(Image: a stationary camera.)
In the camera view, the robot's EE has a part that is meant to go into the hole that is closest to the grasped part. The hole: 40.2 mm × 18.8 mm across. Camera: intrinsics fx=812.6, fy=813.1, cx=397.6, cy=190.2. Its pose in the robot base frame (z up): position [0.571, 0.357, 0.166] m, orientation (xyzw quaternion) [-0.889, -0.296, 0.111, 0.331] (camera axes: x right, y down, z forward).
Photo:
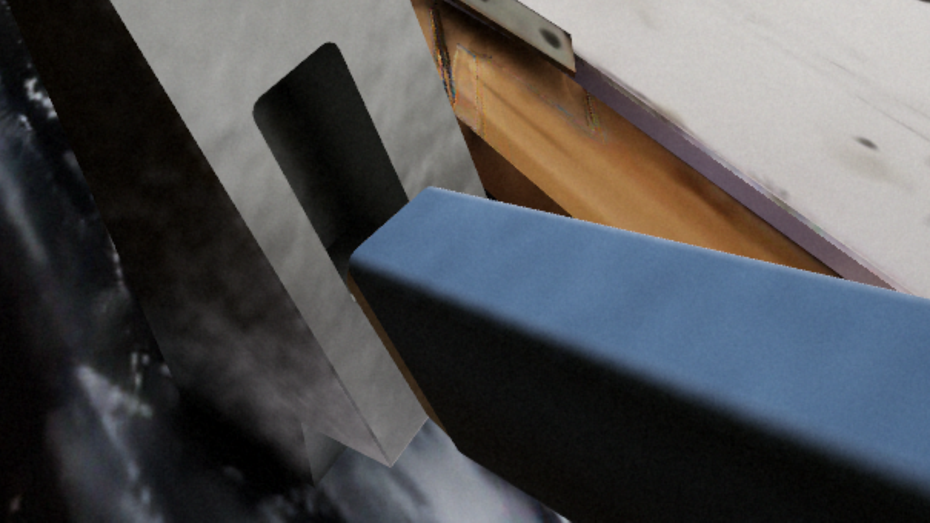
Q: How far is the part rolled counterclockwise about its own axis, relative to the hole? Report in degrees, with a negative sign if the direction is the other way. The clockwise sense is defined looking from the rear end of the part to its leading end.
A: 0

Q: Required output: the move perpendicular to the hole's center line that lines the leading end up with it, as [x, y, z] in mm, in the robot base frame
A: [-5.5, 11.3, 11.6]

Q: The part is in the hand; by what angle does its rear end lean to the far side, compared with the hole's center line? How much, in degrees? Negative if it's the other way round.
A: -10

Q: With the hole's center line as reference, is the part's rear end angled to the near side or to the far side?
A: Near side

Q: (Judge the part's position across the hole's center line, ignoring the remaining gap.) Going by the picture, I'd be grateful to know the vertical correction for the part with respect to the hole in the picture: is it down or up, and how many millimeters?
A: Up, 17 mm

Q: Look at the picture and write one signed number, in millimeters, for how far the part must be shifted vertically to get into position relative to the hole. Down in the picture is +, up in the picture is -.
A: -17 mm

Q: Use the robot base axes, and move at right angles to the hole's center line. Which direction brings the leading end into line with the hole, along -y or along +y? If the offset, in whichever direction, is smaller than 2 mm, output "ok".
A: +y

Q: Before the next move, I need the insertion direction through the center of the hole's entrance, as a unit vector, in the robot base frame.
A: [-0.90, 0.00, -0.43]

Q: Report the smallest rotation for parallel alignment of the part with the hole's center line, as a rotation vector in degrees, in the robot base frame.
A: [-4, 6, 8]

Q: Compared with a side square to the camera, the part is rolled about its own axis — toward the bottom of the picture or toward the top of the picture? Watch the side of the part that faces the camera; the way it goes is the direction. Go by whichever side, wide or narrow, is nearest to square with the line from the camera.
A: Up
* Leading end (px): [427, 317]
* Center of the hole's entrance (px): [346, 179]
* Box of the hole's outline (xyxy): [246, 35, 424, 310]
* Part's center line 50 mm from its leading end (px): [762, 463]
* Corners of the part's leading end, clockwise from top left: [336, 268], [418, 195], [504, 357], [436, 430]
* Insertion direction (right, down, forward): [-0.72, -0.13, 0.68]
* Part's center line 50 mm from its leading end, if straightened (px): [806, 436]
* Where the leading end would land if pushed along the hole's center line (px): [332, 286]
